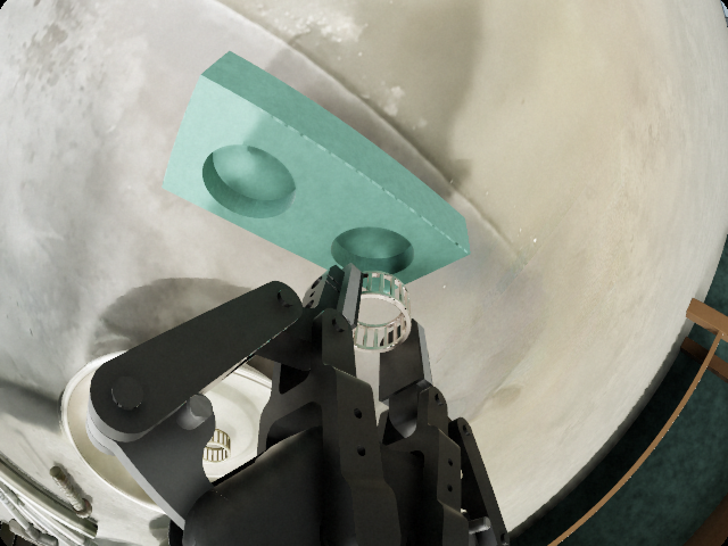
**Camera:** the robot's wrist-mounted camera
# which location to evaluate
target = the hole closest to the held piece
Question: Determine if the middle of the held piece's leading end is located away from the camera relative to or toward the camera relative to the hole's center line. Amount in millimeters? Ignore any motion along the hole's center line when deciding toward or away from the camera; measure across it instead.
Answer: away, 13 mm
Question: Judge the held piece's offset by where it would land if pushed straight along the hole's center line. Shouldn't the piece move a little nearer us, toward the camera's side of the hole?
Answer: Yes
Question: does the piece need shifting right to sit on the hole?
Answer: no
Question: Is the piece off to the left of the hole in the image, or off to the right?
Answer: It's off to the right.
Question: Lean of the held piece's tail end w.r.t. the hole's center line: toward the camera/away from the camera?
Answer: toward
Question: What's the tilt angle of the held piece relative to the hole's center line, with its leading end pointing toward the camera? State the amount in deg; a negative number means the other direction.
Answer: -27.1
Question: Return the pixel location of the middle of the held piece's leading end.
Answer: [373, 300]
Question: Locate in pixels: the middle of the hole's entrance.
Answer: [372, 254]
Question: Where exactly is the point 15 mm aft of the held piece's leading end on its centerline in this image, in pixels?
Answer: [372, 321]
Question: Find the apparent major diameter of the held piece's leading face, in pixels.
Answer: 71 px
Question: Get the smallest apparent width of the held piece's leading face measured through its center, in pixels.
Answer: 58 px
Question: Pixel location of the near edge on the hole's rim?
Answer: [373, 227]
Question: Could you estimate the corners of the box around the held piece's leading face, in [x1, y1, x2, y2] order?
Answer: [338, 270, 409, 327]
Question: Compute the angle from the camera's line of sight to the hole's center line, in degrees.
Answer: 54.8 deg
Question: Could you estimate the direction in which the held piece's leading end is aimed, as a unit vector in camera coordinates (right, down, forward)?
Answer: [0.07, -0.51, 0.85]
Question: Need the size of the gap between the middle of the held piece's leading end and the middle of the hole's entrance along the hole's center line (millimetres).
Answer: 17 mm
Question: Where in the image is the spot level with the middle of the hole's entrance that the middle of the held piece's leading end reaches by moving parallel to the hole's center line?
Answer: [376, 270]
